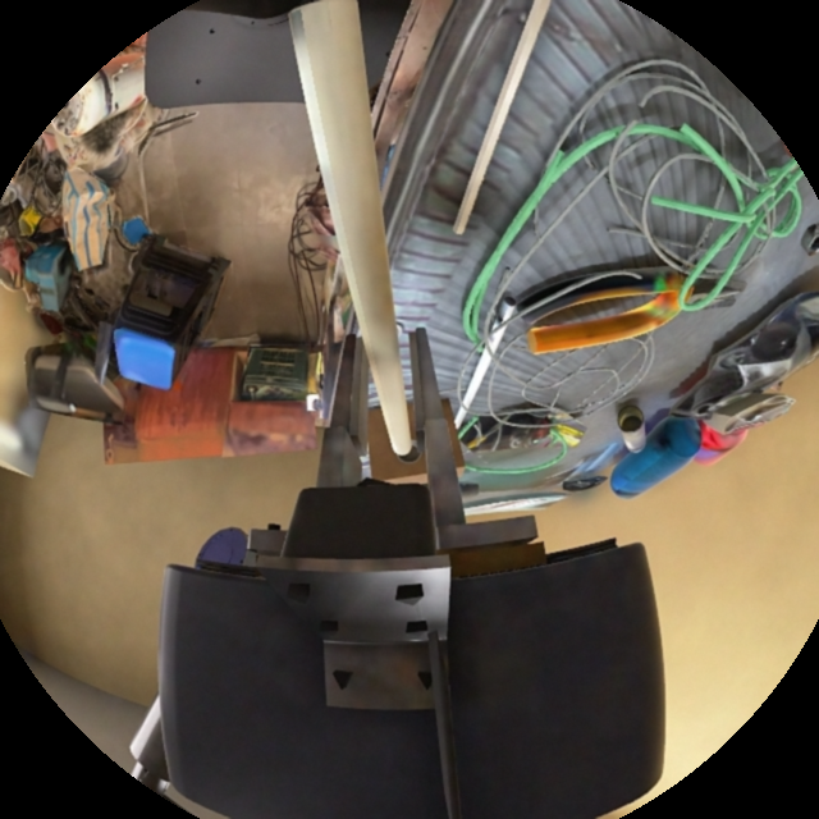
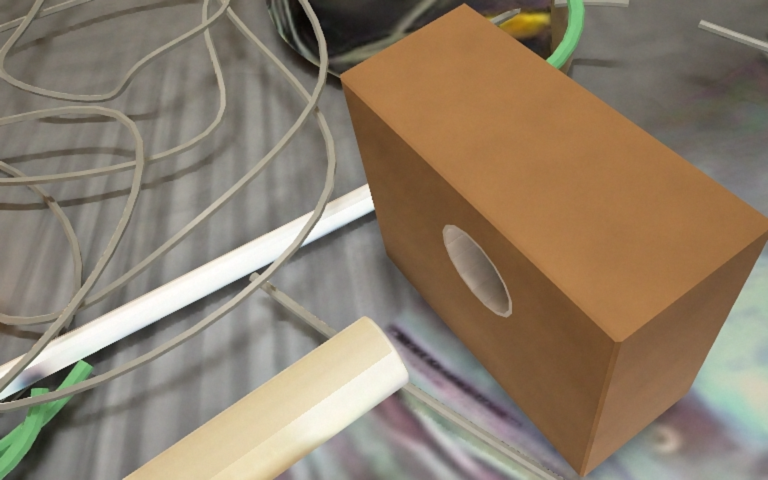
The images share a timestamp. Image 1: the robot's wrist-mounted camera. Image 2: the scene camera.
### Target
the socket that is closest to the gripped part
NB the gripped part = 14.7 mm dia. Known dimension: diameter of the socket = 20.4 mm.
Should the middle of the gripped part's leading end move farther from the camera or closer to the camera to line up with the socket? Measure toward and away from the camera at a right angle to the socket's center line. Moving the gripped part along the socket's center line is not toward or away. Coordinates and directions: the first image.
farther
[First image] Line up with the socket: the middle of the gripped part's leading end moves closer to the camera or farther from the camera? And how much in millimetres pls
4 mm farther
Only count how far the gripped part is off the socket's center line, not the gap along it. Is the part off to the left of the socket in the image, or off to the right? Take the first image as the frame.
It's off to the left.
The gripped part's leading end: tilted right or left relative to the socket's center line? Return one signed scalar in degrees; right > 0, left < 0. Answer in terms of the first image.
0
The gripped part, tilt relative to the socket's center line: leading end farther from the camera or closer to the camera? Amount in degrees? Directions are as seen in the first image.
0°
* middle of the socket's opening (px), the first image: (409, 451)
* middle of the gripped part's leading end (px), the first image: (402, 446)
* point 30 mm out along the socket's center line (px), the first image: (407, 438)
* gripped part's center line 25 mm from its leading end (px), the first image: (399, 434)
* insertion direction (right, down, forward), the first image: [0.05, 0.45, 0.89]
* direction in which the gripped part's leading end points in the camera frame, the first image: [0.05, 0.45, 0.89]
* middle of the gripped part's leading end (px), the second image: (388, 347)
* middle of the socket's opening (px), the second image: (476, 271)
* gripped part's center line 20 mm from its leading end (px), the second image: (298, 410)
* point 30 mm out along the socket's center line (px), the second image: (355, 354)
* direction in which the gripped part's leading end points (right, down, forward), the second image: [0.82, -0.53, 0.23]
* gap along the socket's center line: 25 mm
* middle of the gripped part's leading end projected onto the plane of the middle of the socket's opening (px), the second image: (491, 276)
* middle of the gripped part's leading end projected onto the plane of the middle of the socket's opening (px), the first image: (404, 456)
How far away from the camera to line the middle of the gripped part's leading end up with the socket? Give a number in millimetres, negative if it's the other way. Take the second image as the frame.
6
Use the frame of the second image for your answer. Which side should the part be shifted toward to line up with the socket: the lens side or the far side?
the far side
